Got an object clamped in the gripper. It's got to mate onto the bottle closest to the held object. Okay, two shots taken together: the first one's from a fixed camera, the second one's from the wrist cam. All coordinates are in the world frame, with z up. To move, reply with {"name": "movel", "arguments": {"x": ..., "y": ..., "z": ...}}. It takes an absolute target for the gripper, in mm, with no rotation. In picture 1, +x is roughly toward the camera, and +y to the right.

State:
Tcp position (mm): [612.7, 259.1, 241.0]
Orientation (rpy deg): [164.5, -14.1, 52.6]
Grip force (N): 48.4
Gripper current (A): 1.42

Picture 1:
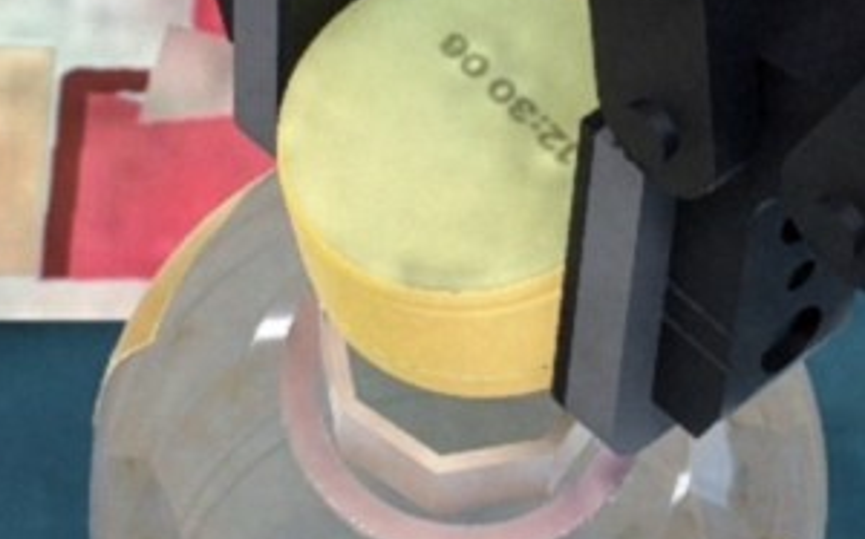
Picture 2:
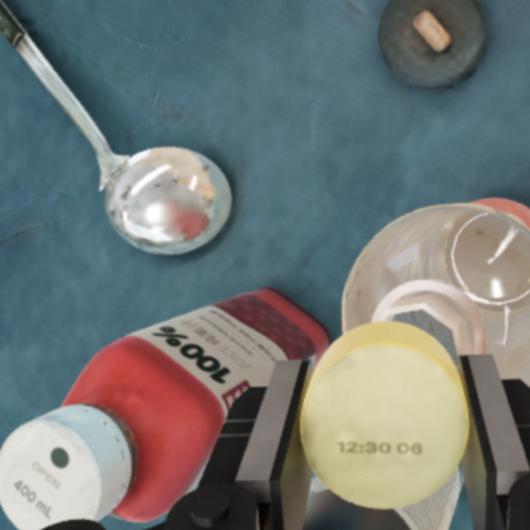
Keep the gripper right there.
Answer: {"name": "movel", "arguments": {"x": 612.7, "y": 259.1, "z": 241.0}}
